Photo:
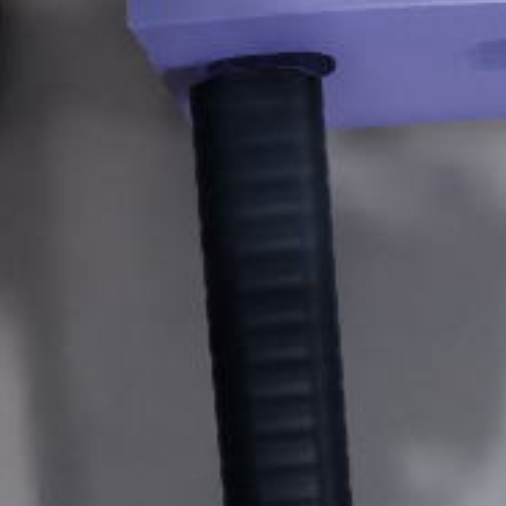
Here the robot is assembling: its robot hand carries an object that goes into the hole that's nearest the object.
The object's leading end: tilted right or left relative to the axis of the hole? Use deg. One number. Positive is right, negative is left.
-1
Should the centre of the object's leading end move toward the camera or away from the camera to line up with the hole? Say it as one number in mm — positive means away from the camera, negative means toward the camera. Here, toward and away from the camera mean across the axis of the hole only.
3.1
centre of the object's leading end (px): (254, 79)
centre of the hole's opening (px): (269, 70)
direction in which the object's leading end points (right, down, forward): [-0.08, -0.99, 0.11]
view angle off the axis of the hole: 73 degrees
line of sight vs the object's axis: 75 degrees
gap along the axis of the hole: 2.7 mm
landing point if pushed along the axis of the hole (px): (253, 67)
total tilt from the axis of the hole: 2 degrees
